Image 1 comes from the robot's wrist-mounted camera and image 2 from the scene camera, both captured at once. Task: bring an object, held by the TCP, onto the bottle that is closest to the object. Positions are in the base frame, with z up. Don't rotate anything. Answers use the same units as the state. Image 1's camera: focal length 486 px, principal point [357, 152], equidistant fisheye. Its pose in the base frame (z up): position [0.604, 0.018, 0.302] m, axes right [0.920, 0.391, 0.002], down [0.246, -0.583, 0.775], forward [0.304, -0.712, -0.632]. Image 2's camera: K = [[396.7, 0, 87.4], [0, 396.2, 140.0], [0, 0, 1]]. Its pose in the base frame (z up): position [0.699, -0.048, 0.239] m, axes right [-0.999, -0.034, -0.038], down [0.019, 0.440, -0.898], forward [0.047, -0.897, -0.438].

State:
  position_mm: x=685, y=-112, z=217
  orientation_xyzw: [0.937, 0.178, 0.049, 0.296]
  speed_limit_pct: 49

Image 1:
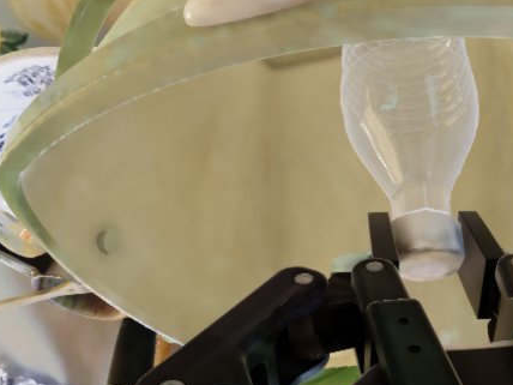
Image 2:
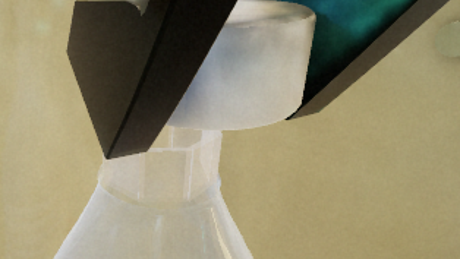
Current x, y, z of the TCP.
x=685, y=-112, z=217
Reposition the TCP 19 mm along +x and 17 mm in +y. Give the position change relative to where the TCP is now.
x=19, y=17, z=0
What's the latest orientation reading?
[0.937, 0.178, 0.049, 0.296]
